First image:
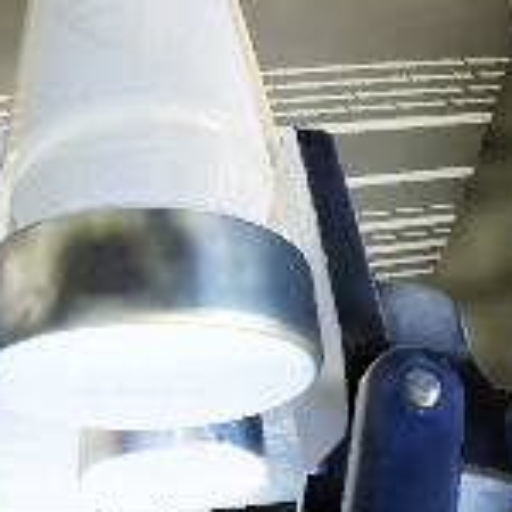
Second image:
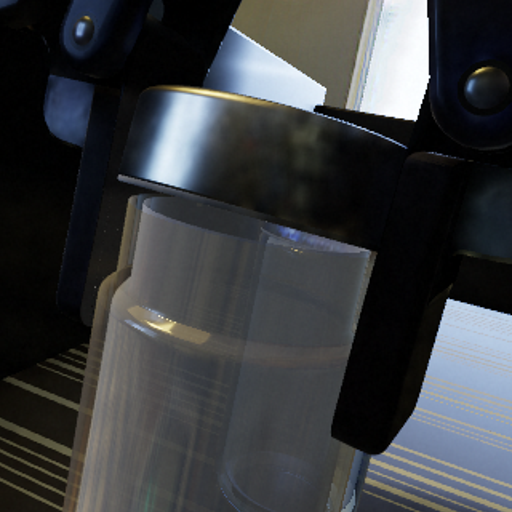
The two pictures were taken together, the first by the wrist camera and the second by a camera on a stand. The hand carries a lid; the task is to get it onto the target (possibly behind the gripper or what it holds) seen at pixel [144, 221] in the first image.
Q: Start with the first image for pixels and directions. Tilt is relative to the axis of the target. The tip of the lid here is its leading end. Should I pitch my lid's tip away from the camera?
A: Yes.
